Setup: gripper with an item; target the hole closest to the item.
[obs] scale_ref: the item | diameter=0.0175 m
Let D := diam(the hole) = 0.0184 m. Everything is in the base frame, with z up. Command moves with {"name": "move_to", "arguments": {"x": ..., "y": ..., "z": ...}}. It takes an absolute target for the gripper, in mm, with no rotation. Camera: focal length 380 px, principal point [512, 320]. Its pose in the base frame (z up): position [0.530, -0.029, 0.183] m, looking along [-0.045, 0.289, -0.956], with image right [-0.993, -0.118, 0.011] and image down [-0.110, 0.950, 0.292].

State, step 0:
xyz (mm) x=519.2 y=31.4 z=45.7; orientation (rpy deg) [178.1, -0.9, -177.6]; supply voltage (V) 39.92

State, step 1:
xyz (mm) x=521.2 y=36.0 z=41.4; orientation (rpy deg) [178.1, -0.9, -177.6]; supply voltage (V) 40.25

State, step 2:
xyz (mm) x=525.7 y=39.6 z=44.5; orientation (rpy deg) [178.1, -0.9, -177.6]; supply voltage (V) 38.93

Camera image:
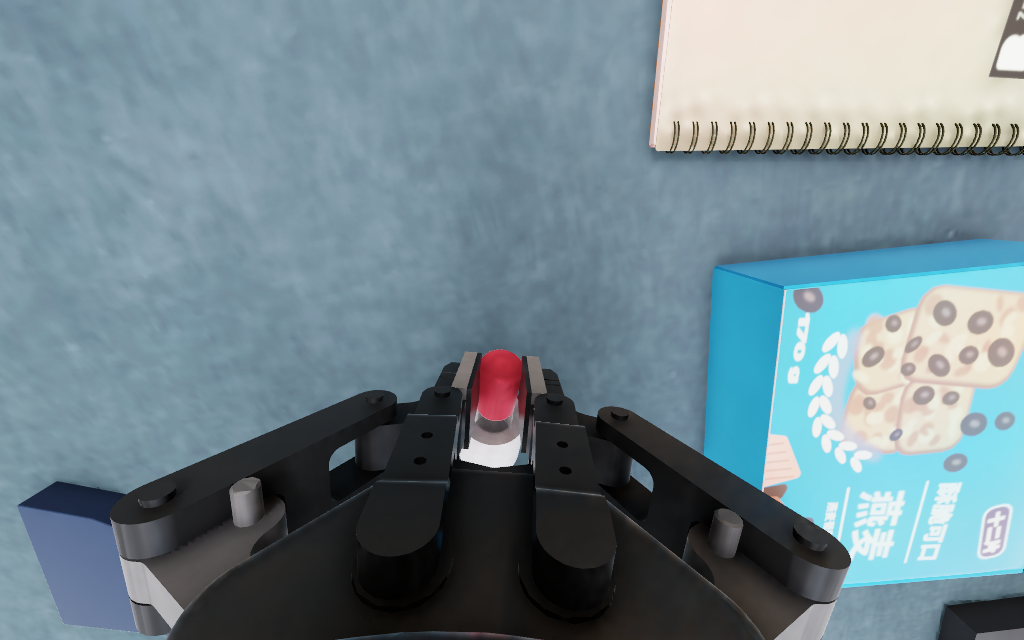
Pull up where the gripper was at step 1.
x=521.2 y=36.0 z=41.4

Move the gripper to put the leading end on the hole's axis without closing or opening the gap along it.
{"name": "move_to", "arguments": {"x": 526.0, "y": 39.5, "z": 44.4}}

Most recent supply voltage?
38.93 V
